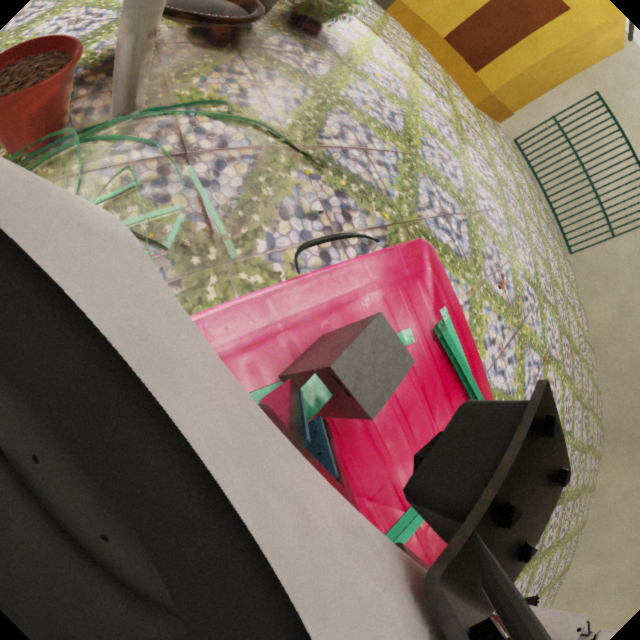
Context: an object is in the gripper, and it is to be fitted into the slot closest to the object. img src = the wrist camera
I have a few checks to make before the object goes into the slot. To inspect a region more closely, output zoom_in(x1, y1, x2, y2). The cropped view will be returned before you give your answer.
zoom_in(290, 330, 390, 430)
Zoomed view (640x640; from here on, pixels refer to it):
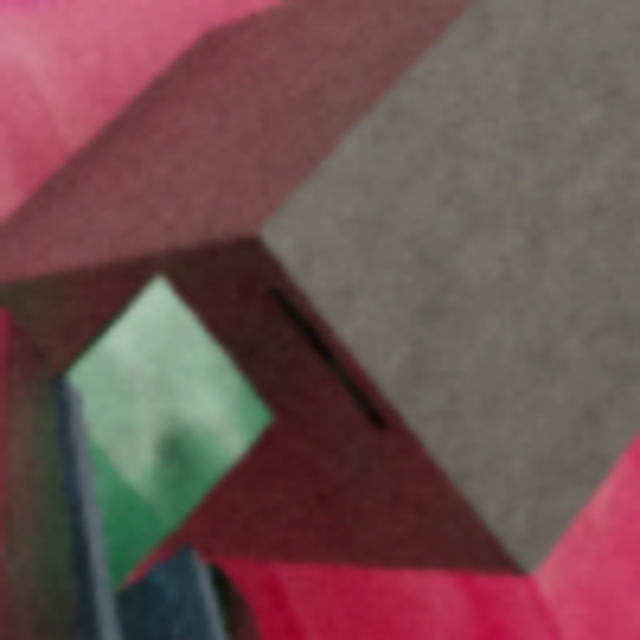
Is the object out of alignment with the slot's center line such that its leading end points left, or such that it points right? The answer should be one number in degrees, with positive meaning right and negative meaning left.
-1
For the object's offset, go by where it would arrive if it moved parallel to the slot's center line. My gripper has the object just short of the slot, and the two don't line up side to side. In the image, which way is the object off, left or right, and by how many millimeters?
Left, 7.8 mm
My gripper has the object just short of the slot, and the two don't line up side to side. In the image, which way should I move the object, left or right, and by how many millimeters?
Right, 7.8 mm
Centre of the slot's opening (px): [331, 360]
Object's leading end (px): [215, 348]
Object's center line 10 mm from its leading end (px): [140, 430]
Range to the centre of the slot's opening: 16.1 cm
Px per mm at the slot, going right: 11.8
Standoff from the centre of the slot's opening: 0.74 cm
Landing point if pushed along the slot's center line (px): [271, 288]
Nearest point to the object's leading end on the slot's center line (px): [277, 420]
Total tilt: 4°
